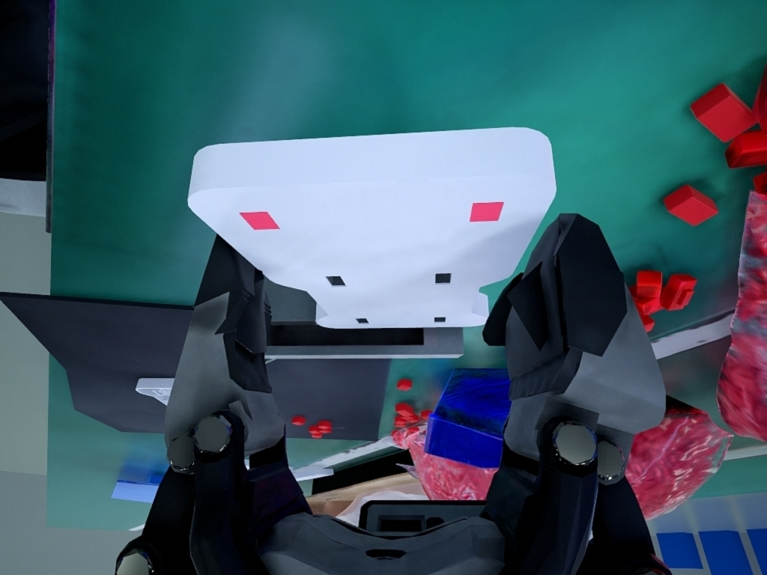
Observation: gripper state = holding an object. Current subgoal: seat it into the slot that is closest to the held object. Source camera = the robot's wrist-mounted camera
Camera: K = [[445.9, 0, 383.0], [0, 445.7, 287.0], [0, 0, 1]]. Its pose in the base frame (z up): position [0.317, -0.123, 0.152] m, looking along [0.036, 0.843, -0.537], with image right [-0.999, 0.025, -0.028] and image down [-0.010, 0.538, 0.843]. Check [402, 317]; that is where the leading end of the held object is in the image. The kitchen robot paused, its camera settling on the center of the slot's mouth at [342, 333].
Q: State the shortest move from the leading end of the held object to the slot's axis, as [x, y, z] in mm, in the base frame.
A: [27.4, 3.6, 6.2]
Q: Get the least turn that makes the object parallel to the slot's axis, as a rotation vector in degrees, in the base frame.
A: [-6, -1, -1]
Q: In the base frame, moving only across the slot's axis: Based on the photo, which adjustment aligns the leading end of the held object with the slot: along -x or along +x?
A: +x
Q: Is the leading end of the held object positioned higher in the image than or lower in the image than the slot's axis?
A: higher
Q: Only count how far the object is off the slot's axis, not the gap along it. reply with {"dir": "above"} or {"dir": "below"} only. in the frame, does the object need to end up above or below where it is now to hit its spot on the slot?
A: {"dir": "below"}
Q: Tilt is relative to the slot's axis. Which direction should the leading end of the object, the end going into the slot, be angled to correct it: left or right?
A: left
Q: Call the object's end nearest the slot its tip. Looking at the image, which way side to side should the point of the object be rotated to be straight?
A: Left
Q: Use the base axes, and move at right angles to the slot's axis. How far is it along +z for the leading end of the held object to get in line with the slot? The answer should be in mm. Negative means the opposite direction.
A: 6.2
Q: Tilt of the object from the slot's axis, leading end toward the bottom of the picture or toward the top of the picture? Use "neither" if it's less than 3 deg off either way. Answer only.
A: down
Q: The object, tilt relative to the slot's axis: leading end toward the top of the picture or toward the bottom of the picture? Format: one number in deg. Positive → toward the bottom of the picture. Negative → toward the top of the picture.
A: 6
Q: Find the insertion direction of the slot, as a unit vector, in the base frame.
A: [-0.04, 0.93, -0.36]
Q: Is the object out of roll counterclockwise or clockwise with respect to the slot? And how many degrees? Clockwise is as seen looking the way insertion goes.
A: 0 deg
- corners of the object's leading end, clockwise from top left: [332, 308], [475, 305], [476, 326], [331, 328]
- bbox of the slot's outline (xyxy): [261, 319, 424, 346]
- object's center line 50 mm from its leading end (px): [393, 282]
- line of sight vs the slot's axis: 11 deg
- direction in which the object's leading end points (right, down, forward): [0.10, 0.29, 0.95]
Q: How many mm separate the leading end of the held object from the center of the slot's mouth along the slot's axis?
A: Can't tell exactly from nearly end-on: about 0 to 21 mm. A side view would help.
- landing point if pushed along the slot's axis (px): [403, 317]
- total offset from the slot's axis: 28.3 mm
